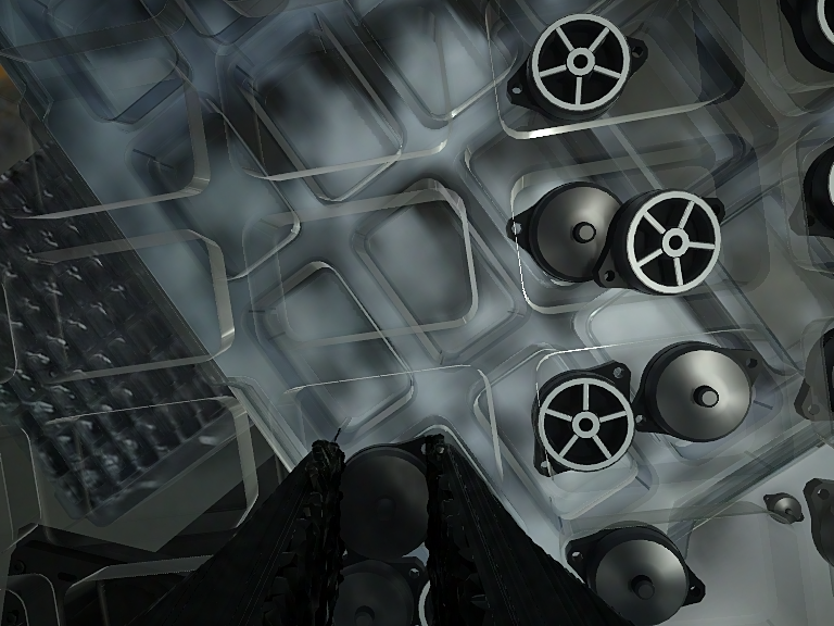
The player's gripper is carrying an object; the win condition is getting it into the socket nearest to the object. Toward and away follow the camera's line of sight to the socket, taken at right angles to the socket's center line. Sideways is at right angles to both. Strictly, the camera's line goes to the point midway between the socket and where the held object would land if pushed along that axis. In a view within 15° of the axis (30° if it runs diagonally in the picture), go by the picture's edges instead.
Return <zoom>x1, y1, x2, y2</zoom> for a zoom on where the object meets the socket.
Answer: <zoom>190, 136, 680, 626</zoom>
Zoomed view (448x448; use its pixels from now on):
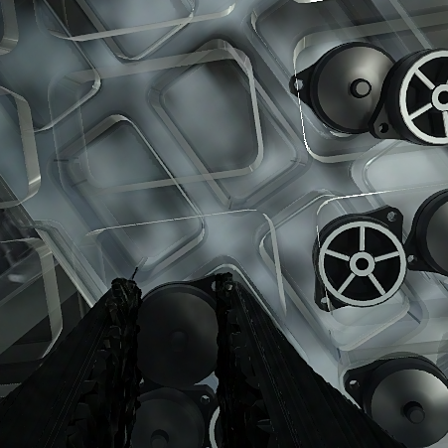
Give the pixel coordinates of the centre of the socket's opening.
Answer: [179, 283]
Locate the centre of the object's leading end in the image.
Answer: [178, 330]
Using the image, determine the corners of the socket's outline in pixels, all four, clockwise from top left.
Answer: [71, 232], [273, 206], [291, 336], [90, 357]
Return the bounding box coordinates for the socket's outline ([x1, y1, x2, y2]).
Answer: [71, 206, 291, 357]
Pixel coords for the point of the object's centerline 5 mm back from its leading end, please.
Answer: [178, 336]
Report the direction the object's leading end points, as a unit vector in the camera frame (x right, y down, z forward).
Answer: [-0.06, 0.09, 0.99]
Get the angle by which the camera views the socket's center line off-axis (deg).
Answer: 18
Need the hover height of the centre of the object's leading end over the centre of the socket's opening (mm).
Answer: 4.9
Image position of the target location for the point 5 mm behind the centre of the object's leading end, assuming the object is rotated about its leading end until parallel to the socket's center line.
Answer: [174, 340]
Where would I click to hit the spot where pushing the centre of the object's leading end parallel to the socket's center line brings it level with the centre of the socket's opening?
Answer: [181, 321]
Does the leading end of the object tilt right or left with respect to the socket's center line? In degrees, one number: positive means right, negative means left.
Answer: -5
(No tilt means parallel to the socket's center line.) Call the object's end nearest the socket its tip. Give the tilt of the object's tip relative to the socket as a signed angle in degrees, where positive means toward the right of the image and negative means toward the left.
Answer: -5°
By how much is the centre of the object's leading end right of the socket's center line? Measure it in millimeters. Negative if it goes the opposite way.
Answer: +3.7
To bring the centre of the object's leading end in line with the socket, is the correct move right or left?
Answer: left
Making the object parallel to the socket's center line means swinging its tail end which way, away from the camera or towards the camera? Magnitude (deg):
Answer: 10 deg away
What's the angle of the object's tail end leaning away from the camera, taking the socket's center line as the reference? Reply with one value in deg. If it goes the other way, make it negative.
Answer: -10
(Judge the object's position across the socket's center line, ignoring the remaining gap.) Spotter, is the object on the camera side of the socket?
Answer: No
